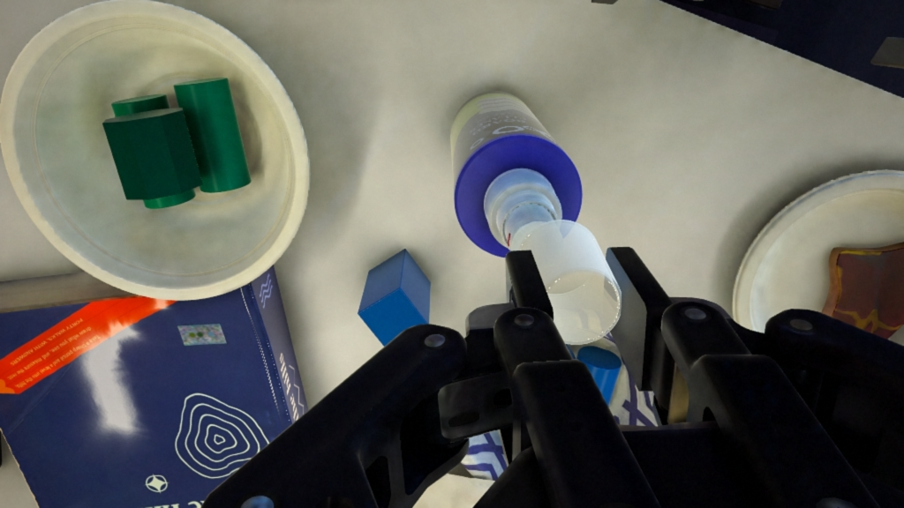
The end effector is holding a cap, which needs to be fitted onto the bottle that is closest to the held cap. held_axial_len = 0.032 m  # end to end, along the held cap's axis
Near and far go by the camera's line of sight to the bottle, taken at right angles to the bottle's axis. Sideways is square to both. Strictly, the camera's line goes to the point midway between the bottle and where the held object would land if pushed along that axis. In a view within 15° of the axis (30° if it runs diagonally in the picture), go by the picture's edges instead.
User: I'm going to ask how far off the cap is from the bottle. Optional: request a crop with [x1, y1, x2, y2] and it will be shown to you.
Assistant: [470, 150, 640, 320]
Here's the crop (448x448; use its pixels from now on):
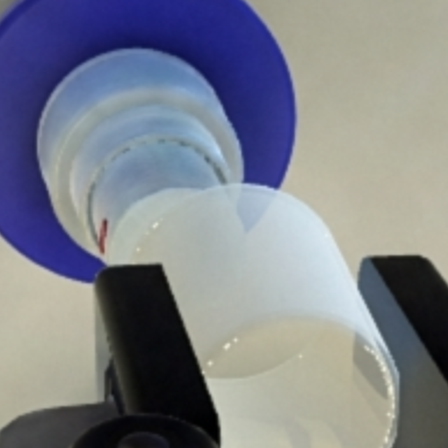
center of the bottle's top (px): (177, 255)
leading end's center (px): (232, 286)
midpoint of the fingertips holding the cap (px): (255, 340)
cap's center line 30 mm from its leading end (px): (287, 410)
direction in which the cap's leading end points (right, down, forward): [-0.02, -0.39, 0.92]
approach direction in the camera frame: [-0.01, -0.37, 0.93]
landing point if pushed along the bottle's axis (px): (209, 236)

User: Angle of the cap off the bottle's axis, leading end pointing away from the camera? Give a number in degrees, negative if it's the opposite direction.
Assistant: -1

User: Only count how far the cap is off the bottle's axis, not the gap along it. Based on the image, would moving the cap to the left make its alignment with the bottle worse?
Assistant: No

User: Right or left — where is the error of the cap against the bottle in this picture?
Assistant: Right

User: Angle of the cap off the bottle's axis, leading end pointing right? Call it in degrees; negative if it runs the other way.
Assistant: 0
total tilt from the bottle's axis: 1°
